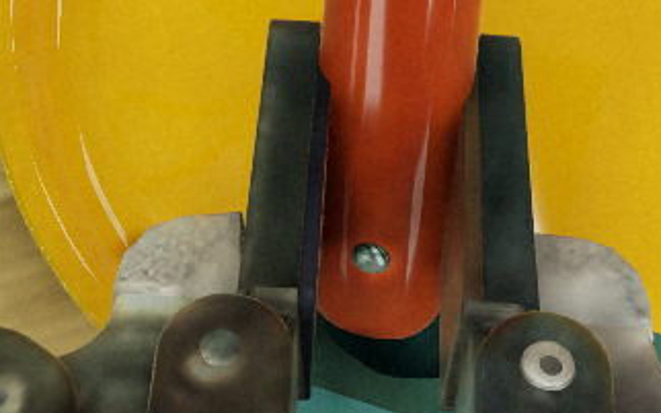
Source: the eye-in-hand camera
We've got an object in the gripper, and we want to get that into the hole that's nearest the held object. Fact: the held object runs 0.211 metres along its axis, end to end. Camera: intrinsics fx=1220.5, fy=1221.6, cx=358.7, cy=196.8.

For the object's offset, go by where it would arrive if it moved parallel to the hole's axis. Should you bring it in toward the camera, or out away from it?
Out away from it
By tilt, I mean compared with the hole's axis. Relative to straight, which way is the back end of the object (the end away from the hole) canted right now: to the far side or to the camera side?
Far side
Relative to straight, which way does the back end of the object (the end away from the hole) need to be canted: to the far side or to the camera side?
Camera side
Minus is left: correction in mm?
2.8 mm
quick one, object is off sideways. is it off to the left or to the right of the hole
to the left
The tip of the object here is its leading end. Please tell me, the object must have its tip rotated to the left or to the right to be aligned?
To the left.
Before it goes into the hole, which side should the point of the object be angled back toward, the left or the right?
It should be angled back toward the left.
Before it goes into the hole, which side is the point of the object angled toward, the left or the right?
It's angled toward the right.
